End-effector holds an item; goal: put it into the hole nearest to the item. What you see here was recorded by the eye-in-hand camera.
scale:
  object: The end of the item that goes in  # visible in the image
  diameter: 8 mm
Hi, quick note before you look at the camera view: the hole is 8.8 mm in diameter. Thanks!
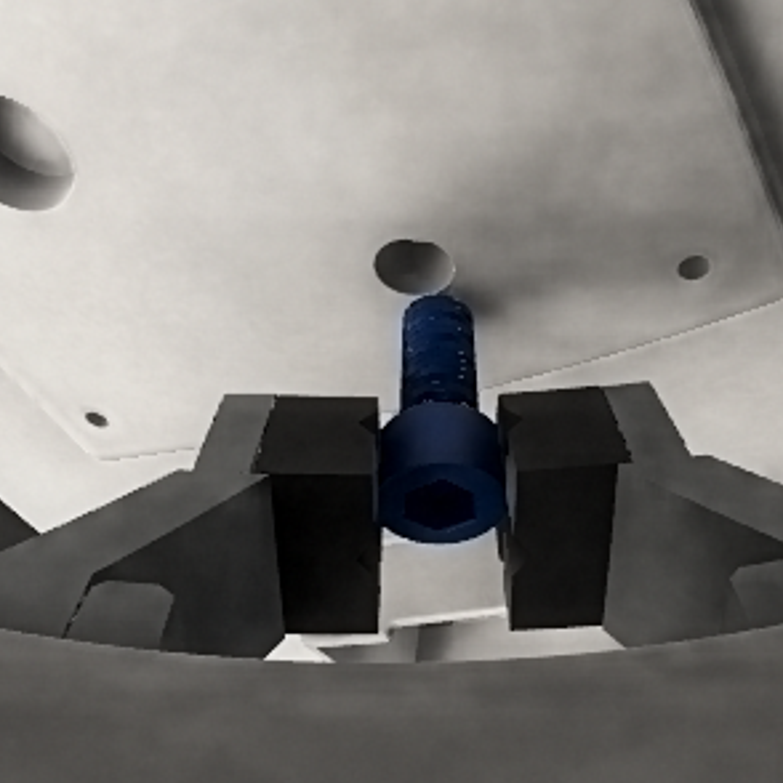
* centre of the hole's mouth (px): (413, 268)
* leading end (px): (437, 319)
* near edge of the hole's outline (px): (417, 240)
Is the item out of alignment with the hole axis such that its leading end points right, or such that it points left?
left
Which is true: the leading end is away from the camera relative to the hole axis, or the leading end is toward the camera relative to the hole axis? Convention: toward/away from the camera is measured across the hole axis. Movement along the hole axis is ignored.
away
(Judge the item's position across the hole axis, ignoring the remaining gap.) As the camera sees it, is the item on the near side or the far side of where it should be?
the far side
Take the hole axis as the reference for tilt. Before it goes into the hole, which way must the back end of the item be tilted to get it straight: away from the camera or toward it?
The back end must be tilted 9° away from the camera.
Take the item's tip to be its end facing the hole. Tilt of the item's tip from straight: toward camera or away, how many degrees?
Away, 9°
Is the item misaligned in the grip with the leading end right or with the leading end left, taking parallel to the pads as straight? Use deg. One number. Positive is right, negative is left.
1
